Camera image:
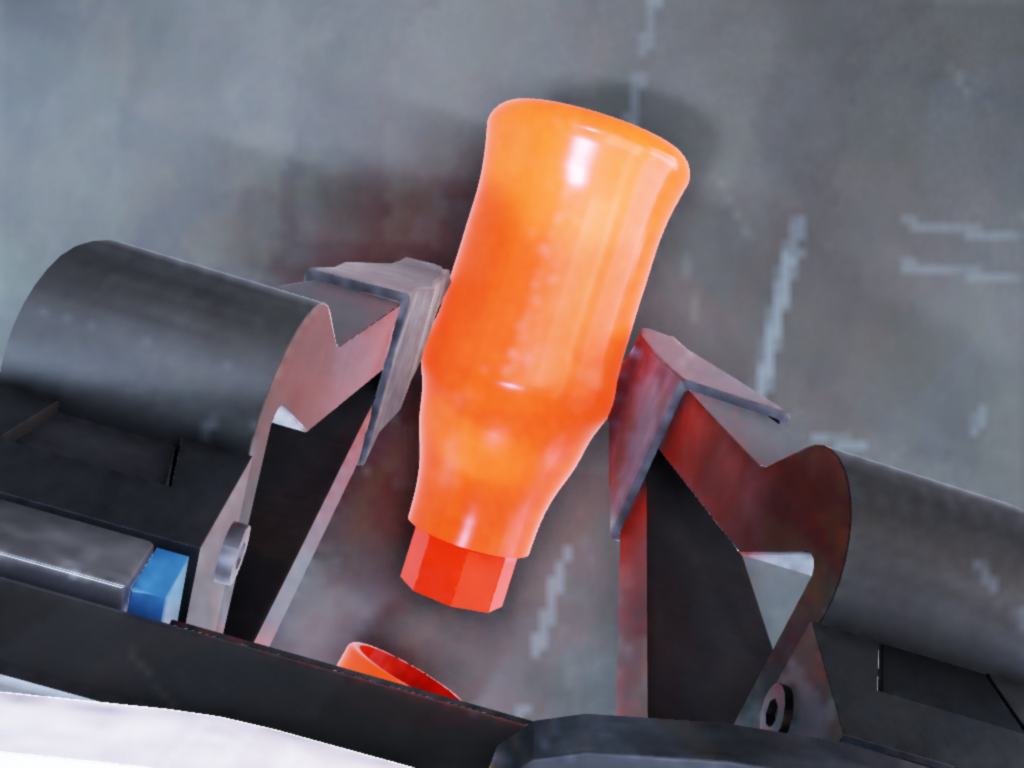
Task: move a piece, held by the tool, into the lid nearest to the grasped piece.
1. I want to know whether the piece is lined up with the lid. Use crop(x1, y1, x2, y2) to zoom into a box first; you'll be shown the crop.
crop(150, 218, 700, 768)
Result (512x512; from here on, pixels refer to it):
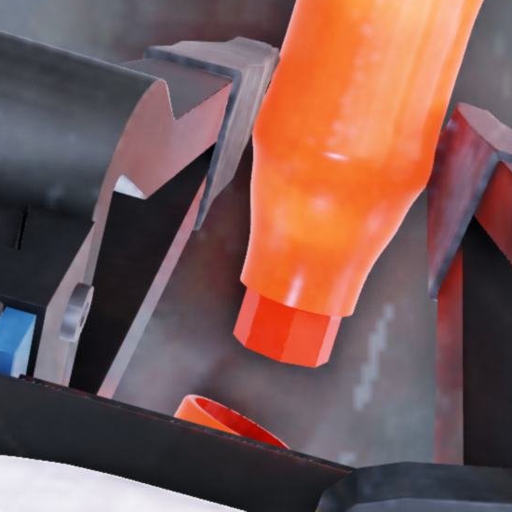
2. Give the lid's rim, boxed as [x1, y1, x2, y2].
[195, 397, 289, 454]
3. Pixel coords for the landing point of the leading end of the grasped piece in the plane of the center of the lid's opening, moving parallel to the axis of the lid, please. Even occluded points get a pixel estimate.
(238,422)
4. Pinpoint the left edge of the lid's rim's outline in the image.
(194,398)
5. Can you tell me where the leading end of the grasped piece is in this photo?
(280,347)
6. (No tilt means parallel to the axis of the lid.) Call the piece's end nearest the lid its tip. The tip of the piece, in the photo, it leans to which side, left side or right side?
right
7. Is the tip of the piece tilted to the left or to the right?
The tip is tilted to the right.
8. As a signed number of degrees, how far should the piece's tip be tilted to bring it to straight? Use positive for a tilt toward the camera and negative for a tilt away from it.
+12°
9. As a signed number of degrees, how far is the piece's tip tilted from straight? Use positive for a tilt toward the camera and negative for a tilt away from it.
-12°
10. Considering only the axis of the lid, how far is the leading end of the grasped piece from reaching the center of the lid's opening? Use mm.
13.3 mm
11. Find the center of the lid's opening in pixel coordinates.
(242,425)
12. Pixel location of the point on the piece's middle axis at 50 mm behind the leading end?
(373,49)
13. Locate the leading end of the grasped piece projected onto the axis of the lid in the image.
(284,351)
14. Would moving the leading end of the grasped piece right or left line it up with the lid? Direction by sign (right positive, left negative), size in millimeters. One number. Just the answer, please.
0.8
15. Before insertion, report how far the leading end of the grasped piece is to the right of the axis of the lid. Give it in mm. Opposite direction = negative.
-0.8
